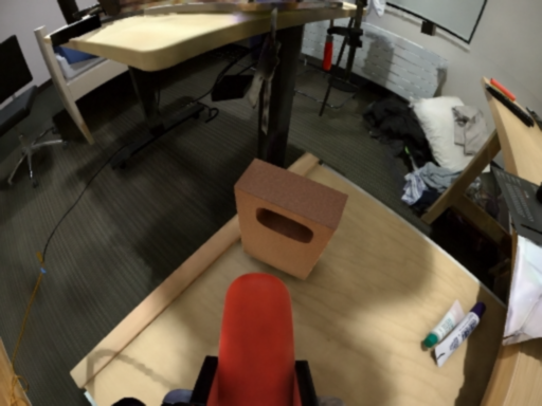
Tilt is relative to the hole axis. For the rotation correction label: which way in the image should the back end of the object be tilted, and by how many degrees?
Left, 26°

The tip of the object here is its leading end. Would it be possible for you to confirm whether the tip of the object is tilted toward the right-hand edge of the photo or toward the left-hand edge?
It is tilted toward the left-hand edge.

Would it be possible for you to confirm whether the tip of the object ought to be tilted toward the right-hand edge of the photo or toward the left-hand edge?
It ought to be tilted toward the right-hand edge.

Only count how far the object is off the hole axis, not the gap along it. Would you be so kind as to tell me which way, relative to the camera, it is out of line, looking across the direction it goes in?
Away from the camera

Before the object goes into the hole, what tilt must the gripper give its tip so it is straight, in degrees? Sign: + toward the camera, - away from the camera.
-8°

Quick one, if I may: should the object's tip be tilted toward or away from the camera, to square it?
Away

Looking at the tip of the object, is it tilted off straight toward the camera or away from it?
Toward
